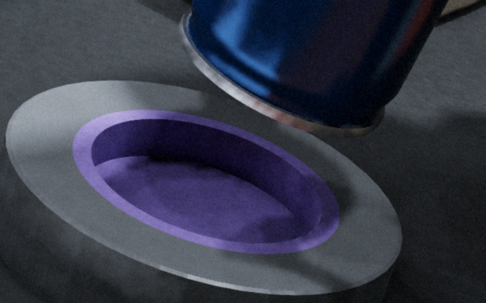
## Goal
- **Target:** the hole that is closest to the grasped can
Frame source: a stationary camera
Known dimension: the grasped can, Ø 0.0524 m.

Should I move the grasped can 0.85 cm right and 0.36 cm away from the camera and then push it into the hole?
Not yet. That move goes the wrong way. Swing the grasped can's top 8.2° left, pivoting on its lower end. Shift the grasped can 0.85 cm left and 0.36 cm away from the camera. Then push it straight in.
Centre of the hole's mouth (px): (207, 178)
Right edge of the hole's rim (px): (321, 215)
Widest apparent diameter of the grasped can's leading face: 224 px
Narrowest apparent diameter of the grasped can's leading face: 87 px
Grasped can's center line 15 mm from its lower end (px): (307, 19)
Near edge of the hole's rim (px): (189, 231)
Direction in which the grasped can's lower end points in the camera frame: [-0.42, 0.79, 0.44]
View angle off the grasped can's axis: 67.2°
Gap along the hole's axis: 3.34 cm
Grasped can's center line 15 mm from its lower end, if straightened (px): (298, 15)
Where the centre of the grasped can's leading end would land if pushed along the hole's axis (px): (239, 196)
